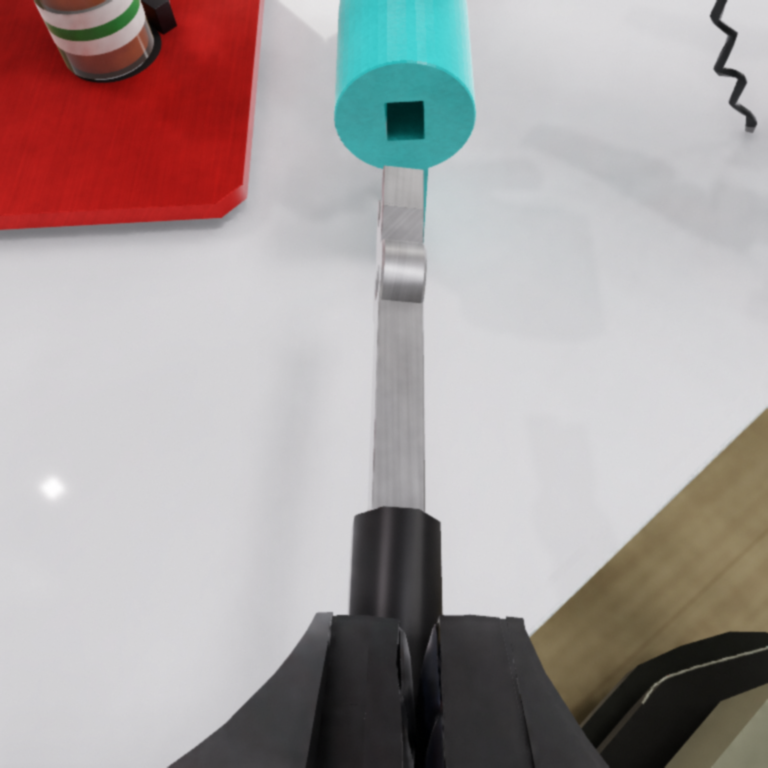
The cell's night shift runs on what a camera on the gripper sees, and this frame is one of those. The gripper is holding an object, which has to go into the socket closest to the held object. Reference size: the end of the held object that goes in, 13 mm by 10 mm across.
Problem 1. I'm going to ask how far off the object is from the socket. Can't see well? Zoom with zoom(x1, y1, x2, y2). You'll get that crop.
zoom(130, 50, 570, 490)
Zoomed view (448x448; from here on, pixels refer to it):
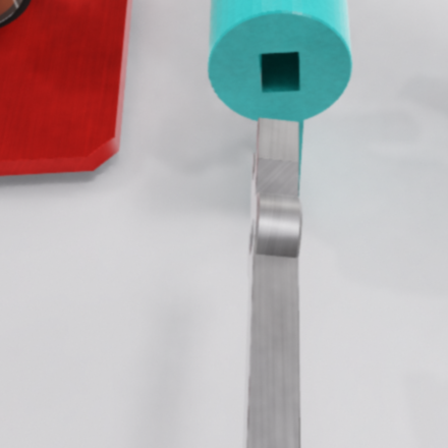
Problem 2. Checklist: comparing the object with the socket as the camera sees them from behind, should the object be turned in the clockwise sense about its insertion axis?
No
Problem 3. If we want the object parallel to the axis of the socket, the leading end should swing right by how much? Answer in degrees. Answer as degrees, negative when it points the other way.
-1
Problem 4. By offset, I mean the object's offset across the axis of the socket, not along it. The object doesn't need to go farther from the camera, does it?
Yes, it does.
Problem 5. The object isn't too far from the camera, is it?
No, it isn't.
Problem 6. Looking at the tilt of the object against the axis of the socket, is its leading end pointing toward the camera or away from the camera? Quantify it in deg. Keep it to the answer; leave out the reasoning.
6° away
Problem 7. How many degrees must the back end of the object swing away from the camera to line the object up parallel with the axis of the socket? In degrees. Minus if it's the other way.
6
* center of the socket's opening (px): (279, 72)
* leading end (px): (275, 139)
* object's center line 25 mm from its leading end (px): (274, 212)
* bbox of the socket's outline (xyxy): [258, 51, 300, 92]
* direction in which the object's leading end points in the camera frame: [0.02, -0.82, 0.57]
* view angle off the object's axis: 41°
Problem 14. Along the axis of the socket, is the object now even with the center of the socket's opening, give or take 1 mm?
no
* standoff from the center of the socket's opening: 33 mm
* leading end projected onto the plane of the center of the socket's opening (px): (273, 48)
